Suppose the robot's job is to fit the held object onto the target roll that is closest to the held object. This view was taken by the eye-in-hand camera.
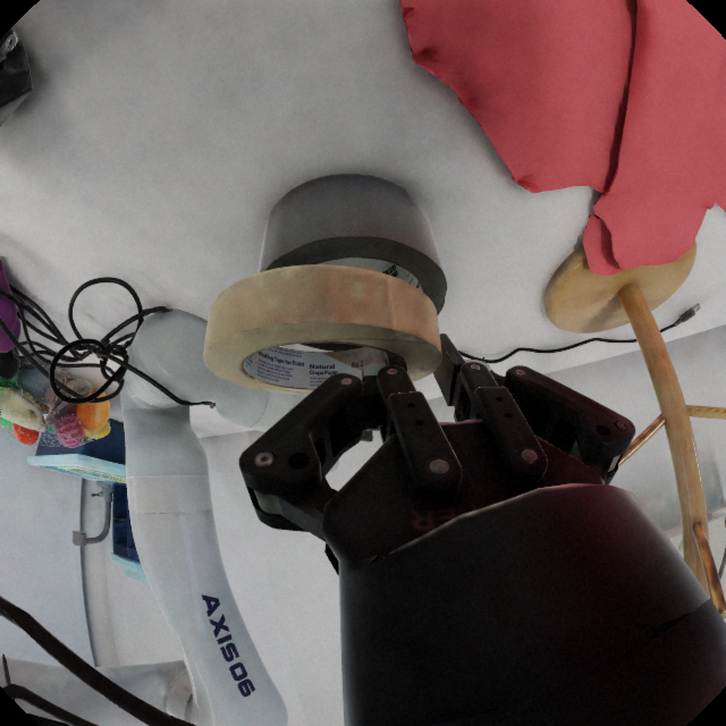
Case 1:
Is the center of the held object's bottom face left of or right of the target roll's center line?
Left
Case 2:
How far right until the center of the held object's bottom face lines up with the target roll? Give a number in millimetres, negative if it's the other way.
15.2
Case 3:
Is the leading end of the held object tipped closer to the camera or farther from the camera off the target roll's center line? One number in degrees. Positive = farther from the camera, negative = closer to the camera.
-8
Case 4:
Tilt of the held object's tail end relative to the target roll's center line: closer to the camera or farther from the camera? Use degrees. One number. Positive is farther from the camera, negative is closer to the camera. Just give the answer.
8
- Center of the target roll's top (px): x=351, y=307
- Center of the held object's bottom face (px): x=323, y=325
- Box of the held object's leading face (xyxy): [209, 262, 436, 359]
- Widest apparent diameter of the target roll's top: 195 px
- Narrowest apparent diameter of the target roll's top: 115 px
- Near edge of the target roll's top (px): x=354, y=235
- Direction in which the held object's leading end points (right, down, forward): [-0.04, -0.96, 0.29]
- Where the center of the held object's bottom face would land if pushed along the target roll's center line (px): x=322, y=310
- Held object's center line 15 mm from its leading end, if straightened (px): x=323, y=351
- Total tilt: 9 deg
